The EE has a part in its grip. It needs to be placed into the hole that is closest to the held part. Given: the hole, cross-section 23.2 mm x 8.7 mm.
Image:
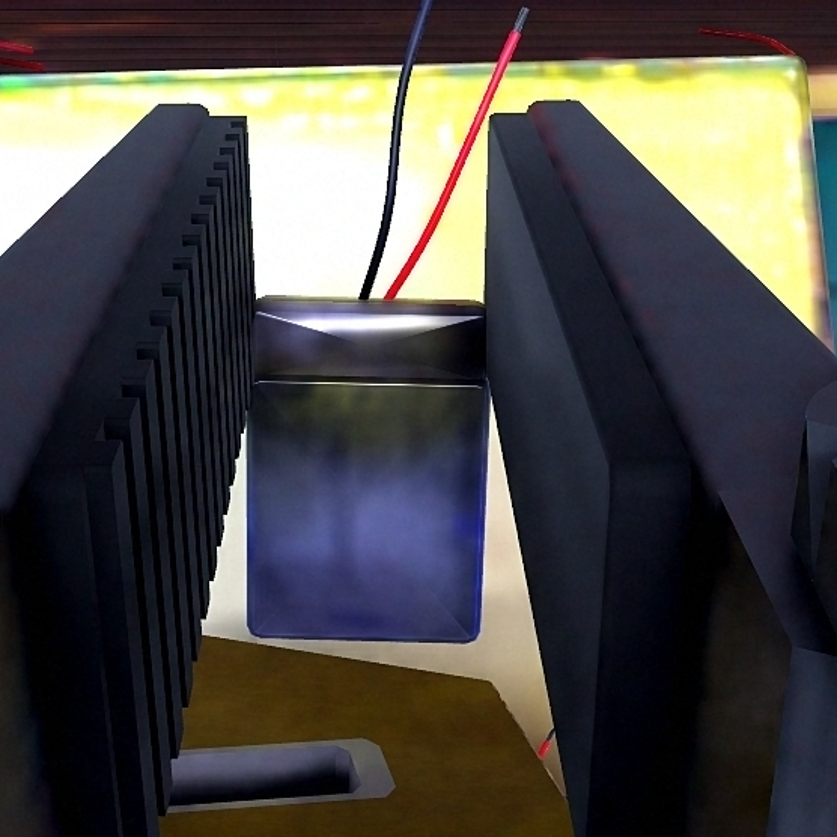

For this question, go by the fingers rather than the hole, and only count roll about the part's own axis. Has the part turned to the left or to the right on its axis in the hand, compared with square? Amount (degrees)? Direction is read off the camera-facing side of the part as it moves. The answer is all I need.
left, 1 deg
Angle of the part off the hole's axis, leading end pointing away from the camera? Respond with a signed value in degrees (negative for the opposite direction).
1
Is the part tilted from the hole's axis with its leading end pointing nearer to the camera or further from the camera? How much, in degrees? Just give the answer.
further, 1 deg
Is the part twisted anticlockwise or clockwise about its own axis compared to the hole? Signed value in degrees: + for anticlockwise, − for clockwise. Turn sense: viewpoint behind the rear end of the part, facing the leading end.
-11
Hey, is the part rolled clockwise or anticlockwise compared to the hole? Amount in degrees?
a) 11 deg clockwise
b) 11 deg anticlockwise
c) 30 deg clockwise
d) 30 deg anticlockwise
a
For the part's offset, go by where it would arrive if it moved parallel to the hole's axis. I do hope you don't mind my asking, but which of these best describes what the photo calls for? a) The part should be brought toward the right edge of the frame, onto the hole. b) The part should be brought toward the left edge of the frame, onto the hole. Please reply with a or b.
b
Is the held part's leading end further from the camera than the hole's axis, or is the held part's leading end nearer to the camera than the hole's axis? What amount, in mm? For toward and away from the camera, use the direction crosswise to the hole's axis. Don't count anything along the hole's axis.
further, 5.3 mm
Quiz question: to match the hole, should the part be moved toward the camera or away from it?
Toward it
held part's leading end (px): [363, 632]
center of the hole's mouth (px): [219, 777]
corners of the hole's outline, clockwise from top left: [79, 762], [346, 744], [363, 792], [77, 813]
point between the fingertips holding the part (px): [369, 244]
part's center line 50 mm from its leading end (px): [376, 31]
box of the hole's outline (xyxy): [77, 744, 363, 813]
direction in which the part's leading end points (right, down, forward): [-0.02, 0.97, 0.26]
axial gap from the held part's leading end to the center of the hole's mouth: 10.9 mm
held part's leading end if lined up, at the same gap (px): [218, 656]
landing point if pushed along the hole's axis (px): [361, 747]
